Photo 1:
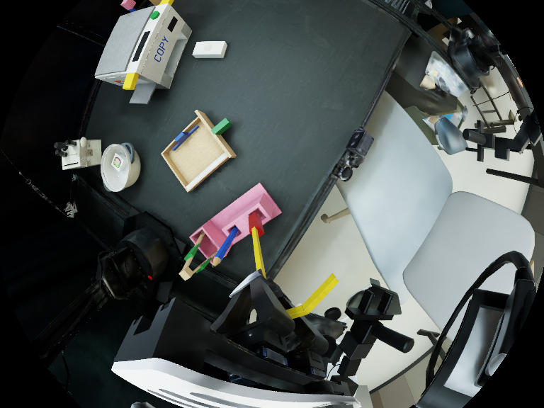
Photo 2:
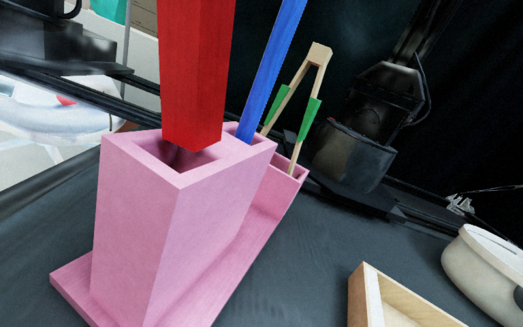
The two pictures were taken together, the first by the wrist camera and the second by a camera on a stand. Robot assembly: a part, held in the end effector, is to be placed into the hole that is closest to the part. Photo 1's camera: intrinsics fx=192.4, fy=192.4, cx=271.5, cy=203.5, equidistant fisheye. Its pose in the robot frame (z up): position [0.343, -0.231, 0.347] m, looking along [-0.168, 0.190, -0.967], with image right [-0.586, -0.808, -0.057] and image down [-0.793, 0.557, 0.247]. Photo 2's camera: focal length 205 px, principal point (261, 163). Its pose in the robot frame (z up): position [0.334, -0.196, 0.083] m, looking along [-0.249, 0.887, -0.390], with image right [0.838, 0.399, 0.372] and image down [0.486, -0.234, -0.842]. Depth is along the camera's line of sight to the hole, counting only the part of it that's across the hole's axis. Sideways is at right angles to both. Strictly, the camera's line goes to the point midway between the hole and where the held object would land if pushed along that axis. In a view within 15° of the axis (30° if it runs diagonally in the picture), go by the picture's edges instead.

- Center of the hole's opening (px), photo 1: (257, 216)
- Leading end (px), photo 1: (254, 217)
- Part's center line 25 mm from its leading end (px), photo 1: (255, 223)
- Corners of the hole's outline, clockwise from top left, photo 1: (247, 214), (258, 207), (266, 218), (255, 225)
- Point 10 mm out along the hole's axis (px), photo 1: (256, 218)
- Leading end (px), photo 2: (193, 139)
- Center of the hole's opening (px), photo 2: (180, 149)
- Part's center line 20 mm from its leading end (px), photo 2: (195, 84)
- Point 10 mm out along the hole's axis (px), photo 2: (186, 125)
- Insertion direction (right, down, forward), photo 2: [-0.37, 0.84, 0.39]
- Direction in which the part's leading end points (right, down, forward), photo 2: [-0.19, 0.86, 0.47]
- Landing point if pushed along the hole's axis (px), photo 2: (190, 150)
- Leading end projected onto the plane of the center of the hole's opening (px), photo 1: (254, 216)
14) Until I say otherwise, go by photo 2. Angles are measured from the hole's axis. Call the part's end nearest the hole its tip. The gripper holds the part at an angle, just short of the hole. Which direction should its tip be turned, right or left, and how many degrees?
Left, 11 degrees
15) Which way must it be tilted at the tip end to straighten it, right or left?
left
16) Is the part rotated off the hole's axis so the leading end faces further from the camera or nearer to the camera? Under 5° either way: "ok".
ok
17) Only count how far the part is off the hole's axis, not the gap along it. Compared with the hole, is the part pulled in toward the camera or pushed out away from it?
Pushed out
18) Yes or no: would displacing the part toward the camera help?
Yes
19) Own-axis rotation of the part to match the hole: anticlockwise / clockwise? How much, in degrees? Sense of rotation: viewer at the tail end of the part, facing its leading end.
1° clockwise
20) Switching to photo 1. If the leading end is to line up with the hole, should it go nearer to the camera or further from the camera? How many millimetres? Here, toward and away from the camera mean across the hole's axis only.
1.9 mm nearer
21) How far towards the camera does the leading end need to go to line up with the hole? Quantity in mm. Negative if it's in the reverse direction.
1.9
